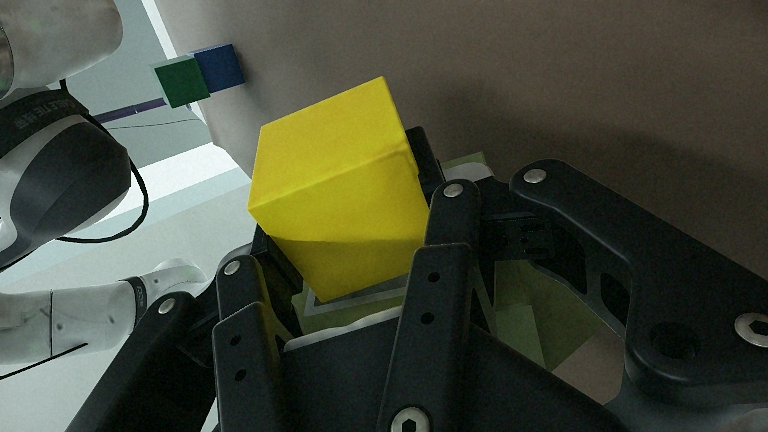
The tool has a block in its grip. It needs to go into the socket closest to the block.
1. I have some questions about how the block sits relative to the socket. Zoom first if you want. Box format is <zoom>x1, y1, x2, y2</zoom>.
<zoom>320, 40, 620, 340</zoom>
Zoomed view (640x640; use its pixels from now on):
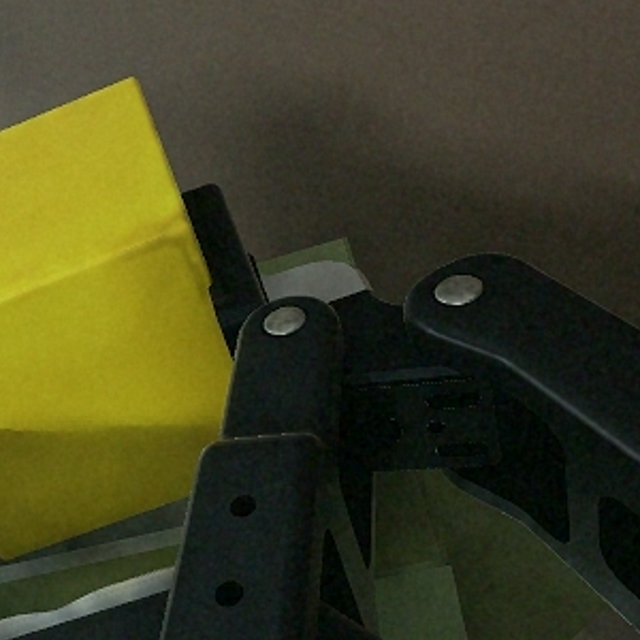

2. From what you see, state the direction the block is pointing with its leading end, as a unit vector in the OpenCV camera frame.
[0.34, 0.68, 0.65]

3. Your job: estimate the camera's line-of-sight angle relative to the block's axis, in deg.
48

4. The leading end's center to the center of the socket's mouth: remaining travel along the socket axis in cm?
0.53 cm

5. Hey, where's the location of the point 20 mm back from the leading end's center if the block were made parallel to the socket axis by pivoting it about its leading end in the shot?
(78, 332)

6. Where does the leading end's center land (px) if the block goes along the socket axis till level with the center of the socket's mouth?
(130, 435)

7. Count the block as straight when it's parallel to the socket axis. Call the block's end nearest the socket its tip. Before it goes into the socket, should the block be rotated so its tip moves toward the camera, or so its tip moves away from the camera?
It should be rotated so its tip moves toward the camera.

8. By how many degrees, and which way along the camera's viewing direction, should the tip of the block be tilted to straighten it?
5° toward the camera

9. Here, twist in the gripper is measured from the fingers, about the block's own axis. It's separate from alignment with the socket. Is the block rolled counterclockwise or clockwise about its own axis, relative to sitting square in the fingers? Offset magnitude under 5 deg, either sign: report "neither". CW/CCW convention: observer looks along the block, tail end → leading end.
neither

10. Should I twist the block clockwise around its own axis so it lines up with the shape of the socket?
yes

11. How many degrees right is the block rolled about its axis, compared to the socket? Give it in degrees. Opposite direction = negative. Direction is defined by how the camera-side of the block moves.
9

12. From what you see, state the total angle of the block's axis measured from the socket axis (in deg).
5
